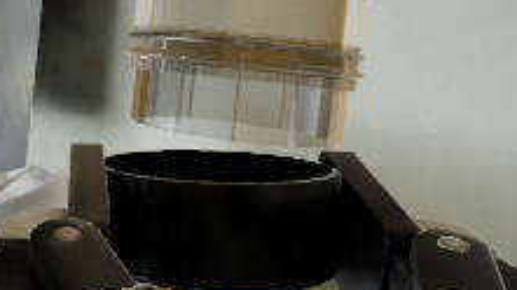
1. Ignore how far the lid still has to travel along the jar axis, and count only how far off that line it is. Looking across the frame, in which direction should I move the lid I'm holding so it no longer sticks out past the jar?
To the right.
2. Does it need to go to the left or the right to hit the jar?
right
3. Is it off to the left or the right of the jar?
left
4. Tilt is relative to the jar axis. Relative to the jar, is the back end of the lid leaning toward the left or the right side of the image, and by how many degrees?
Toward the right side, 5.4 degrees
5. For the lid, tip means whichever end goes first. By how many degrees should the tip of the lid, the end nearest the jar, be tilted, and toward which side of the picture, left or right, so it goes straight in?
5.4° to the right
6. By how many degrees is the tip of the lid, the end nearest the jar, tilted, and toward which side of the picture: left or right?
5.4° to the left
